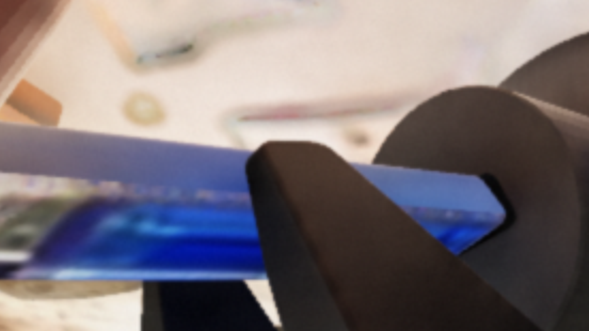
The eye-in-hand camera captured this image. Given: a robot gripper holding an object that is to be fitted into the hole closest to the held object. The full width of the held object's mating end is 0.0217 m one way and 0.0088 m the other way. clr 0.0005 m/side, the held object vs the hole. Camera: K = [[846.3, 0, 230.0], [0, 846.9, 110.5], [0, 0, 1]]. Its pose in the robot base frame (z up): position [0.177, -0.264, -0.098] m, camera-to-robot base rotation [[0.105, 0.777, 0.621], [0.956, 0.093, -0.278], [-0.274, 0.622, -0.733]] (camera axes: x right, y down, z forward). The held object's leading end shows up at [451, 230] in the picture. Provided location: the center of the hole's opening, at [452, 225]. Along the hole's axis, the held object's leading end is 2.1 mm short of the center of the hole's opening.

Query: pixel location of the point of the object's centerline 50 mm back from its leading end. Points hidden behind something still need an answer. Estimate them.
[169, 214]

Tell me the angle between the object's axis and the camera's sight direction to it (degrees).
41 degrees

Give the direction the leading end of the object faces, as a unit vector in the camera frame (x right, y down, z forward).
[0.82, 0.12, 0.56]

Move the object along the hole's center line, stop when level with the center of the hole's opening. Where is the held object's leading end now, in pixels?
[461, 231]

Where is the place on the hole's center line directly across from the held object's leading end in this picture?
[443, 224]

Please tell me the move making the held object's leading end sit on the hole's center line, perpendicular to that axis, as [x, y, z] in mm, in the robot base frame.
[0.4, -1.4, -1.4]

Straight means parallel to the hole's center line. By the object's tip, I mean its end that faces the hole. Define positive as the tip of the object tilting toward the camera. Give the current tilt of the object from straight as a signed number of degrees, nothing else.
-2

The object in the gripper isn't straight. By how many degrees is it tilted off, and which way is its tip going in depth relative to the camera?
2°, tip away from the camera

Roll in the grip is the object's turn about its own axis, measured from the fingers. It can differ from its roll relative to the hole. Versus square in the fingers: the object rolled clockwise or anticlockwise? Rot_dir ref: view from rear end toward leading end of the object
anticlockwise

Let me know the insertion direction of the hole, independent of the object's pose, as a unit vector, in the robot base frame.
[0.57, 0.66, -0.49]

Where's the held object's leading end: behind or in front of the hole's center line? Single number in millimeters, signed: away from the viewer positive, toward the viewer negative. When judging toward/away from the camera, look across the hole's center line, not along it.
-1.9

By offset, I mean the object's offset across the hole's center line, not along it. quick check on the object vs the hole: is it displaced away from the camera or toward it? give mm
toward the camera, 1.9 mm

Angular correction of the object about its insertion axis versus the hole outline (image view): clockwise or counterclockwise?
clockwise

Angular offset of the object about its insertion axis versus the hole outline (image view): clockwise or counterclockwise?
counterclockwise

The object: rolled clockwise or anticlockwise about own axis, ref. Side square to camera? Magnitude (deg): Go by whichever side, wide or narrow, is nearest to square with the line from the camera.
anticlockwise, 32 degrees
